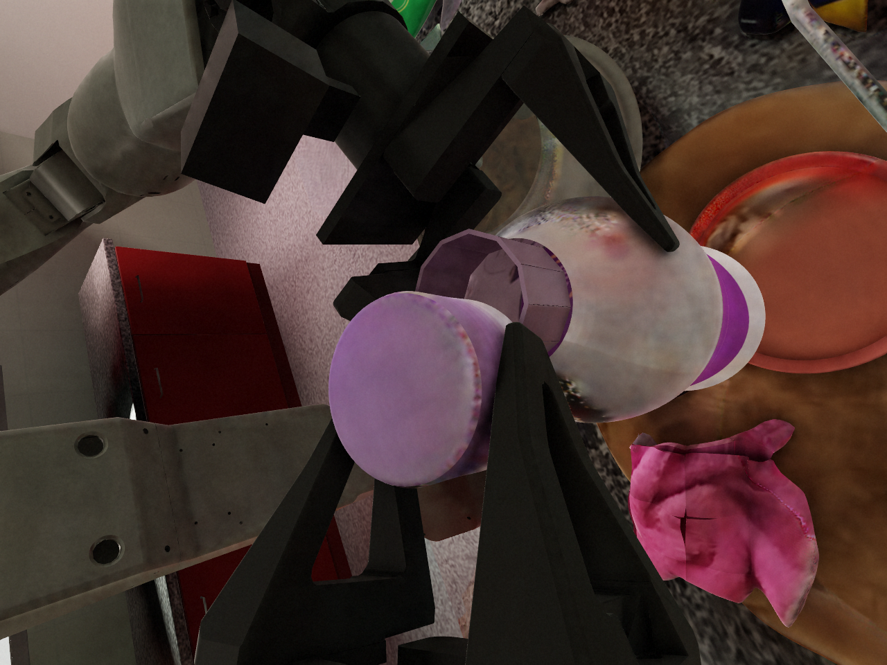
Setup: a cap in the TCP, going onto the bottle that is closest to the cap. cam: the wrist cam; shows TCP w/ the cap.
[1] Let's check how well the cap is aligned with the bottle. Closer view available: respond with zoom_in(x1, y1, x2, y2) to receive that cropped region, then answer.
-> zoom_in(210, 140, 720, 650)
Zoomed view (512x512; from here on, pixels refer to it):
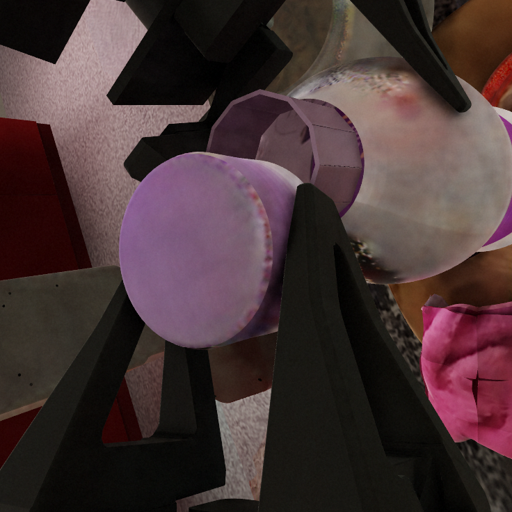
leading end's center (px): (247, 246)
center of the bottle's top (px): (256, 162)
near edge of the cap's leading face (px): (329, 248)
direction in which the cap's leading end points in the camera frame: [0.54, 0.06, 0.84]
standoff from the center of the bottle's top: 6 mm
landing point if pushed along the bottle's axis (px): (260, 244)

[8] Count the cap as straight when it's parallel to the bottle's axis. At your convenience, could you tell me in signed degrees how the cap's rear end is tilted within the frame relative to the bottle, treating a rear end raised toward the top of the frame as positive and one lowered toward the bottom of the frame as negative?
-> +4°

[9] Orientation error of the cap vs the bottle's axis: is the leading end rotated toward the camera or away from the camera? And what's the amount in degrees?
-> 8° away

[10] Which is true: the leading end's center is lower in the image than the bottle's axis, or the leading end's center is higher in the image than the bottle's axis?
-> lower

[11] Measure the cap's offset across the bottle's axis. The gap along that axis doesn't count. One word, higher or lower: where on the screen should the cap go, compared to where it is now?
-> higher
